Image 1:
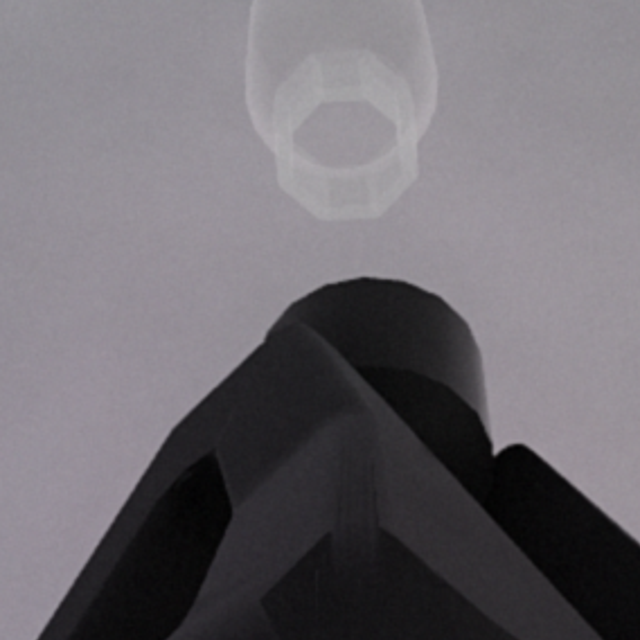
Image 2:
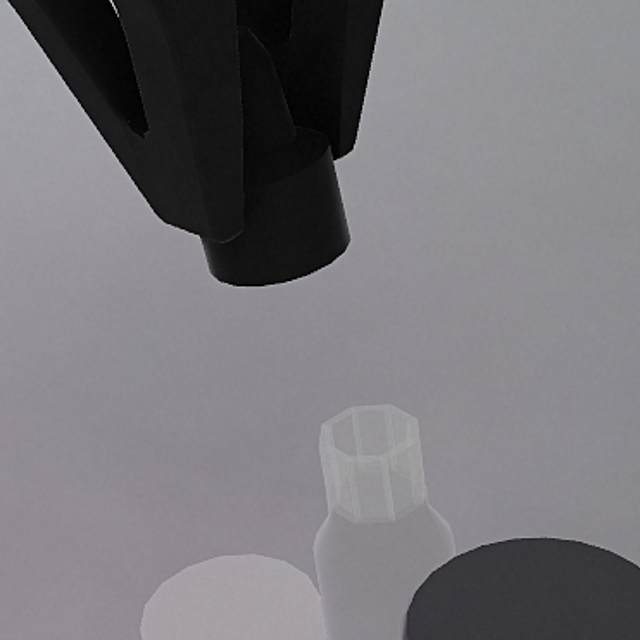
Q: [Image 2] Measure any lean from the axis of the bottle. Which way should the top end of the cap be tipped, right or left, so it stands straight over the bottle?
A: It should be tipped right.
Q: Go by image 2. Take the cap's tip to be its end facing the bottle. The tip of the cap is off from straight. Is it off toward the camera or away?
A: toward
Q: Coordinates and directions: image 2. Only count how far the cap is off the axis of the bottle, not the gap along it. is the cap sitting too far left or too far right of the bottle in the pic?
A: too far left
